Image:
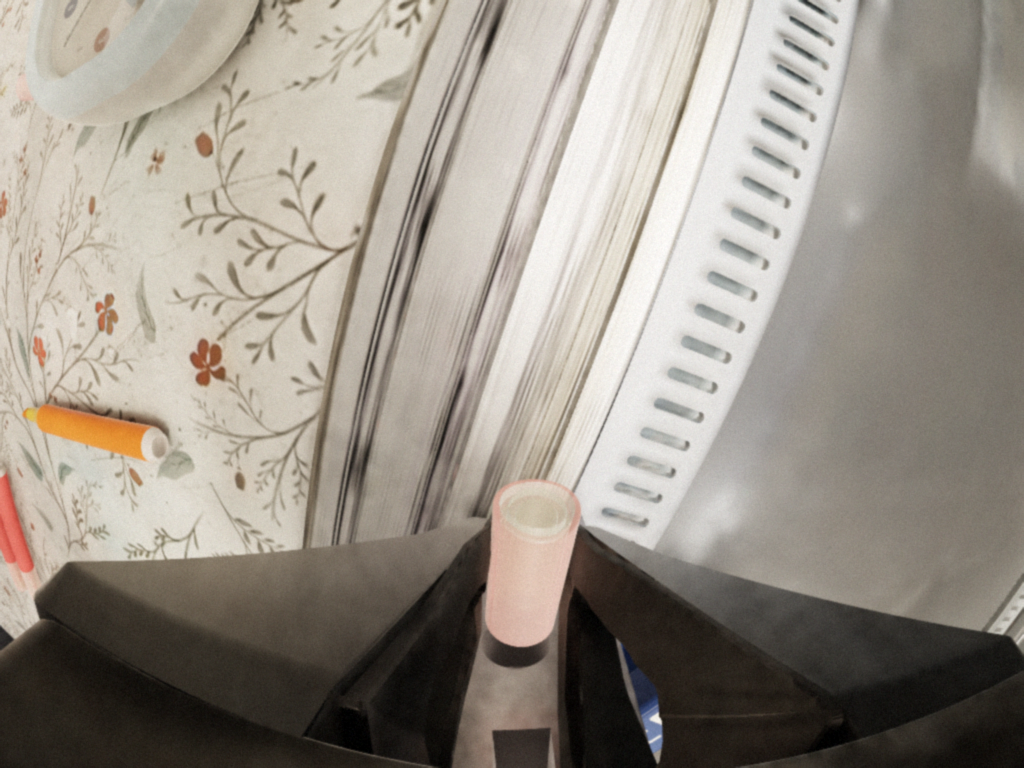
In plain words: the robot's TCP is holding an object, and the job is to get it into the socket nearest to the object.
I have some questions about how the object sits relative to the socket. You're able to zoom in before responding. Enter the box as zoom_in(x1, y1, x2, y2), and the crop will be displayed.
zoom_in(320, 428, 660, 768)
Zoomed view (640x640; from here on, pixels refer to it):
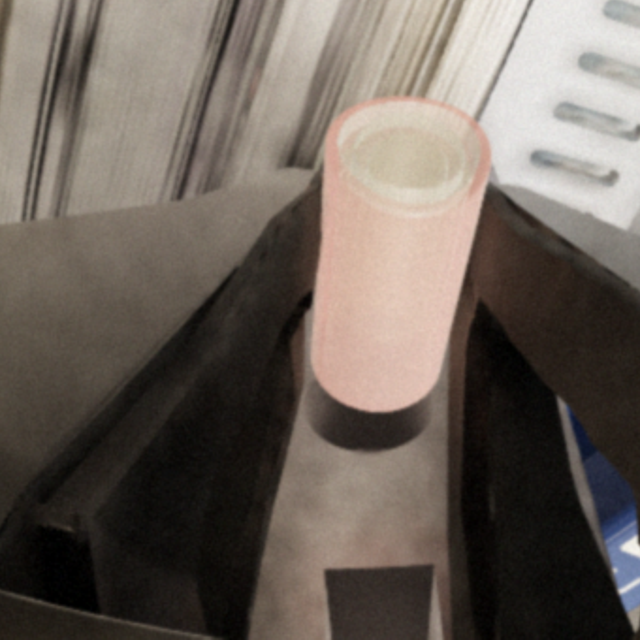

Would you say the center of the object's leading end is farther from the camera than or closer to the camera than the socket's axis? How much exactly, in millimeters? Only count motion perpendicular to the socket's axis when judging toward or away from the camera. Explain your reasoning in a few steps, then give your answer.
Leading end at (376, 356), socket at (369, 402)
Gap along the axis ≈ 15.8 mm
Pushed straight in, it lands at (377, 439)
Its miss has a component of 36.8 px closer to the camera
Scale that way ≈ 5.7 px/mm
Offset = 36.8 / 5.7 = 6.5 mm
Answer: Closer, 6.5 mm

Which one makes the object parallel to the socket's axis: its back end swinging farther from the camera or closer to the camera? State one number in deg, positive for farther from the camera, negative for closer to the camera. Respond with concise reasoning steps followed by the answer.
If it were straight, the object would be seen about 44° from end-on
It's seen about 32° from end-on
Its back end leans 44 - 32 = 12° closer to the camera, so its leading end points farther from the camera
Answer: 12

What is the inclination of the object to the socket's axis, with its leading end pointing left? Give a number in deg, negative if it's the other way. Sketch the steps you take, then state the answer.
Leading end at (376, 356)
30 mm back along its center line: (404, 187)
If it were straight, that would be at (373, 142)
The difference has a component of 28.9 px right
At about 10.67 px/mm, that's 28.9 / 10.67 = 2.7 mm
Its back end leans asin(2.7 / 30) = 5° that way, so its leading end points left
Answer: 5

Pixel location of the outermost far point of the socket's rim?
(368, 357)

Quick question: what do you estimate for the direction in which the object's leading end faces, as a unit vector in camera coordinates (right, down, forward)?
[-0.07, 0.86, 0.50]

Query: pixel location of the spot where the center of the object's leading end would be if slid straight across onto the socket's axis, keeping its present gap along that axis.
(367, 319)

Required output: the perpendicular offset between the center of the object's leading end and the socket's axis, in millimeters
6.5 mm
